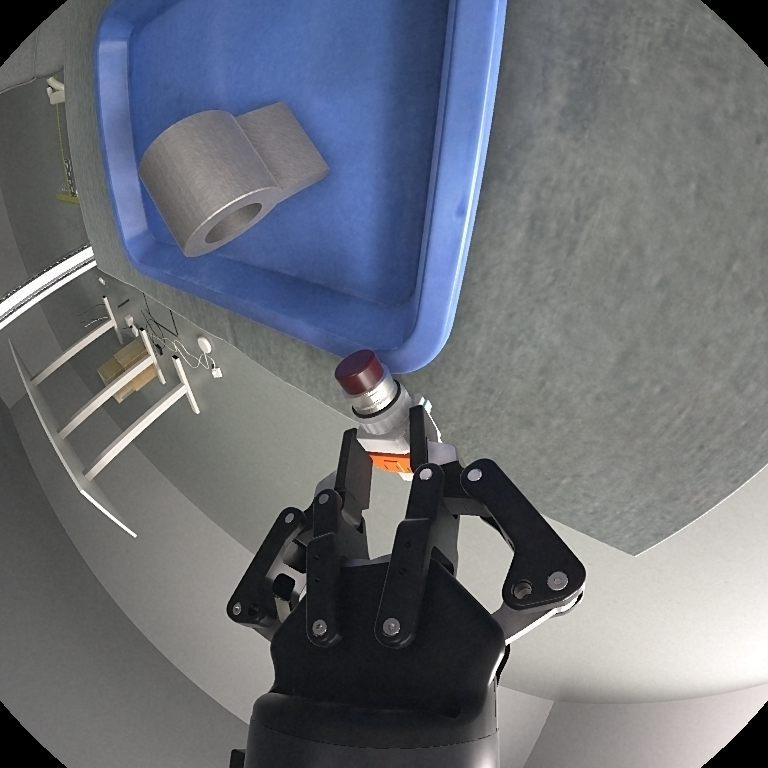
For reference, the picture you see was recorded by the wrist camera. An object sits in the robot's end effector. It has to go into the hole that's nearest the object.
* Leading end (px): (352, 362)
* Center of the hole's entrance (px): (233, 223)
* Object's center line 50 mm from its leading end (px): (401, 435)
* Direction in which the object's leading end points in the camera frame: [-0.46, -0.73, -0.51]
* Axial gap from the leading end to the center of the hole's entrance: 8.19 cm
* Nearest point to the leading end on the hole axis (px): (332, 374)
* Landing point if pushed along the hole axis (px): (253, 208)
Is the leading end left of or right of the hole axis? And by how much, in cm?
Right, 1.05 cm
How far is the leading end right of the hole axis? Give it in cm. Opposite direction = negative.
1.05
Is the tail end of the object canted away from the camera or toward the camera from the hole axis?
Away
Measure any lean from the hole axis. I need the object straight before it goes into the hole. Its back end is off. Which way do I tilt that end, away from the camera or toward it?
Toward the camera.
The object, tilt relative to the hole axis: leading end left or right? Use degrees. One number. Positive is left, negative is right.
0
